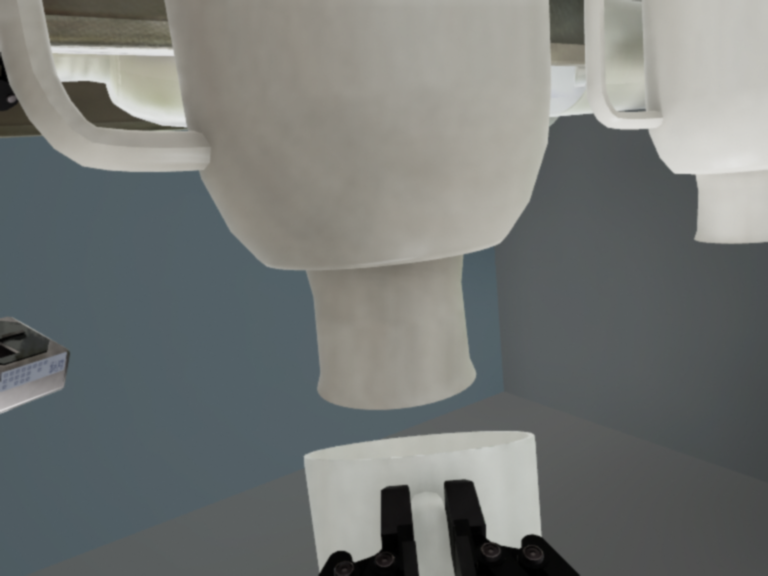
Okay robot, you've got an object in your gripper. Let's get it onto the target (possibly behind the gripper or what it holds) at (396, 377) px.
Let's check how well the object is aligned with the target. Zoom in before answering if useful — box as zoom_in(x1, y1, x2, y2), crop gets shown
zoom_in(260, 226, 610, 576)
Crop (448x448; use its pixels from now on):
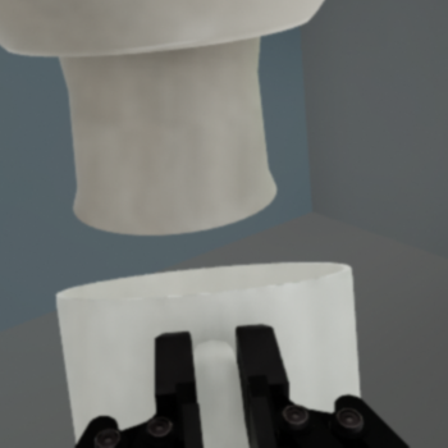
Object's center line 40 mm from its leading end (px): (216,414)

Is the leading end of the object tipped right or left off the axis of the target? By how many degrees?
0°
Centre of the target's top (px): (174,194)

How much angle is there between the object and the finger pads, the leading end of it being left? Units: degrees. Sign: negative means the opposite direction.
0
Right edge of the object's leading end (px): (347,265)

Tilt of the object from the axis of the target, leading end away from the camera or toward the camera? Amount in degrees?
Away, 21°

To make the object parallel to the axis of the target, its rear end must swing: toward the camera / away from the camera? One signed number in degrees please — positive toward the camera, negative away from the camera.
-21
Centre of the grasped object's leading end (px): (202,278)
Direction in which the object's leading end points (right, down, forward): [-0.09, -0.98, 0.18]
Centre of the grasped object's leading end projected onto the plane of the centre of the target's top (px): (194,192)
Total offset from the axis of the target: 6 mm
